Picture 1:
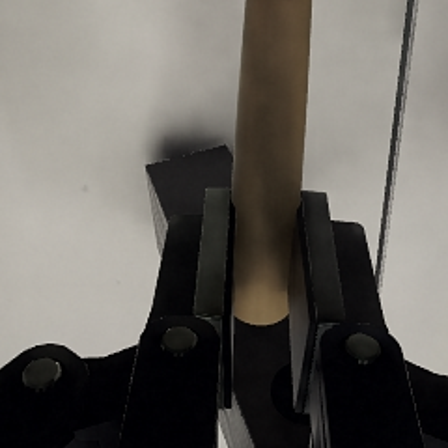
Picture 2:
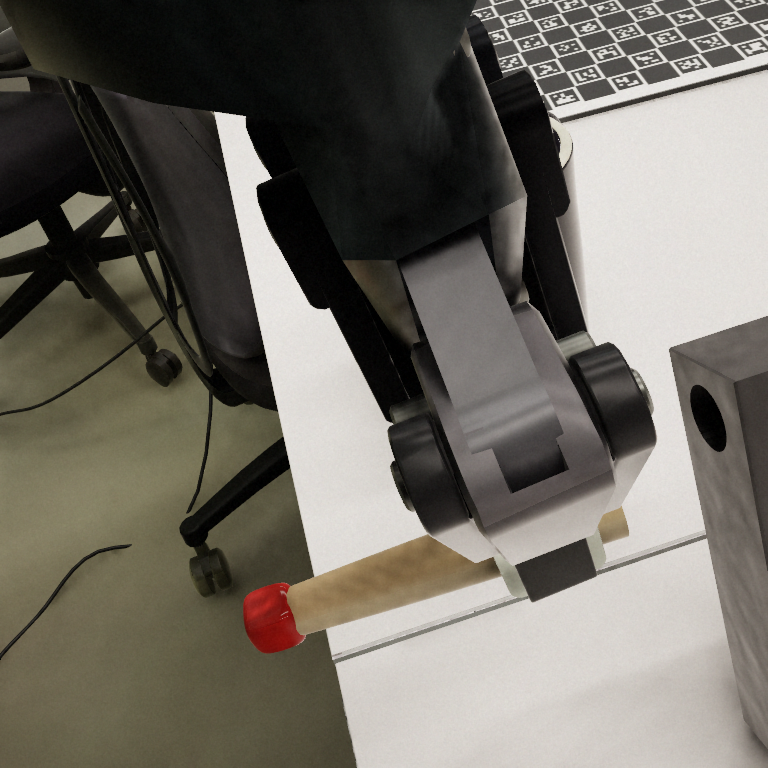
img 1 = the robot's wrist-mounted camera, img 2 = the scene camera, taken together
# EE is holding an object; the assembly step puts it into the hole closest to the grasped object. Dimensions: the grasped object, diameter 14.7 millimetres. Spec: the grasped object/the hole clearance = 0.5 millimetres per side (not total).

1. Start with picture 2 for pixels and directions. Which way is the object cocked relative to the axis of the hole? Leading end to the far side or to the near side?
near side
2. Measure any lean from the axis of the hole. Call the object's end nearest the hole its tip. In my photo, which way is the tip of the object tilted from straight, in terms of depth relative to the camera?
Toward the camera
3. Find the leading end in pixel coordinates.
(615, 503)
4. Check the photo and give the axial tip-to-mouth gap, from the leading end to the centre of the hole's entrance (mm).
26.6 mm
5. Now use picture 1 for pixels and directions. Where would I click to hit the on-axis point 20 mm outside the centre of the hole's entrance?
(305, 338)
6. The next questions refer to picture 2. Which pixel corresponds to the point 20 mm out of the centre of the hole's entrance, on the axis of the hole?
(622, 446)
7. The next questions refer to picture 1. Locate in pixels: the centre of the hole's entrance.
(303, 391)
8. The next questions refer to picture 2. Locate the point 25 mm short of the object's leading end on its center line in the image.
(505, 540)
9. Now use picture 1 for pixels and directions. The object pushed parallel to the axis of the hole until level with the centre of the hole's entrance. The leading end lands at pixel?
(261, 369)
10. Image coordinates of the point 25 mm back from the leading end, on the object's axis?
(265, 209)
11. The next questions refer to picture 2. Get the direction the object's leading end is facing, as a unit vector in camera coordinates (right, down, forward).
[0.94, -0.33, -0.07]
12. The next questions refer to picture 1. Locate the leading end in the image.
(259, 298)
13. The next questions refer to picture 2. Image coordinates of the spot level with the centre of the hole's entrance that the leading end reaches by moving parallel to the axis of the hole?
(731, 465)
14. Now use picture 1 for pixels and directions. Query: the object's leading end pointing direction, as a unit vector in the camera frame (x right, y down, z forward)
[-0.03, 0.88, 0.48]
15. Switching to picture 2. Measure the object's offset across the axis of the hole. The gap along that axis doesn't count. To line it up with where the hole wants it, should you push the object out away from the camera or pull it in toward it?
Push out
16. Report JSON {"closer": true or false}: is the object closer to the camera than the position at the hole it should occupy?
{"closer": true}
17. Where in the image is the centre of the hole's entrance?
(707, 418)
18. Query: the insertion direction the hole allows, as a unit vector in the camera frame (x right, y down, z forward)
[0.95, -0.31, 0.04]
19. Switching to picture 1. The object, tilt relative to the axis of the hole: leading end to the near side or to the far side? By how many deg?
near side, 5°
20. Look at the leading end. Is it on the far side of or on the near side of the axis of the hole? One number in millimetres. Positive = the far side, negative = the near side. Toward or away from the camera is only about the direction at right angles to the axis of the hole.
+5.2
